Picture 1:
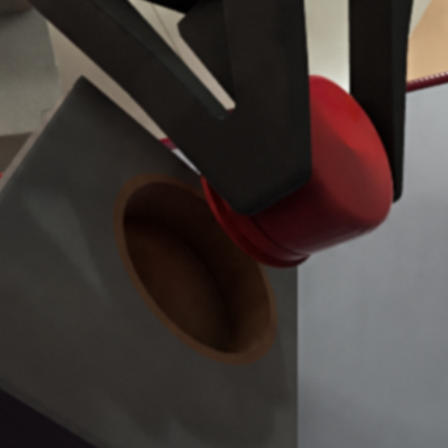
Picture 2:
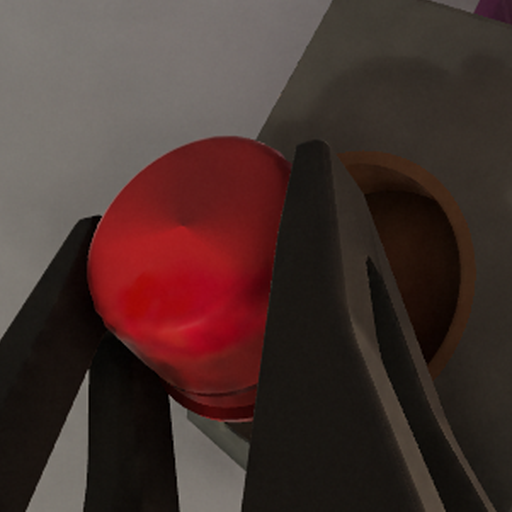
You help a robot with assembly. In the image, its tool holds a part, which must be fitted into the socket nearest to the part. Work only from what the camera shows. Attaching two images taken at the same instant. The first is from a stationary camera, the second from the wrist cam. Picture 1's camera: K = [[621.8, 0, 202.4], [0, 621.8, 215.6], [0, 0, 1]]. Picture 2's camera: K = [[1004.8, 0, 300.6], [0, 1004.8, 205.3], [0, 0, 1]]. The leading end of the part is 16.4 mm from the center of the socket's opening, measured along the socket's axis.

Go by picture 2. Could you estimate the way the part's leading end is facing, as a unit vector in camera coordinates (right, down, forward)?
[0.42, 0.55, 0.72]
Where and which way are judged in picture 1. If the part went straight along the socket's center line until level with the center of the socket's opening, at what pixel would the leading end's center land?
[202, 233]
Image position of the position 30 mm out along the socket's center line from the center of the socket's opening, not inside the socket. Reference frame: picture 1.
[318, 174]
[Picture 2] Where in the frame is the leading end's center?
[261, 310]
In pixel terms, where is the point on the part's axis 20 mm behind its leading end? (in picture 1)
[344, 146]
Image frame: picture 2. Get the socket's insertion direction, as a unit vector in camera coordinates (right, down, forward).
[0.49, 0.32, 0.81]
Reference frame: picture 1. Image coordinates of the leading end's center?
[259, 188]
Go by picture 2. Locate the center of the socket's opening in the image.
[338, 284]
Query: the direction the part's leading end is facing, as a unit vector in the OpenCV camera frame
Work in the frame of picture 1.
[-0.68, 0.34, 0.65]
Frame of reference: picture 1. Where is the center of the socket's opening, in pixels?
[201, 262]
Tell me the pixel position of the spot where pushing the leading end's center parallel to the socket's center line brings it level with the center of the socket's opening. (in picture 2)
[318, 336]
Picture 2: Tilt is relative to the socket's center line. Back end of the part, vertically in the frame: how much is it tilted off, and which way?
14°, up
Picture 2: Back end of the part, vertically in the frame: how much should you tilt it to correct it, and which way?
14°, down
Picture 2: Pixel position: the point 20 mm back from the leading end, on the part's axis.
[187, 231]
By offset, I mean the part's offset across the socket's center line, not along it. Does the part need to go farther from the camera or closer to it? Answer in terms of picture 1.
Closer to the camera, by 6.9 mm.
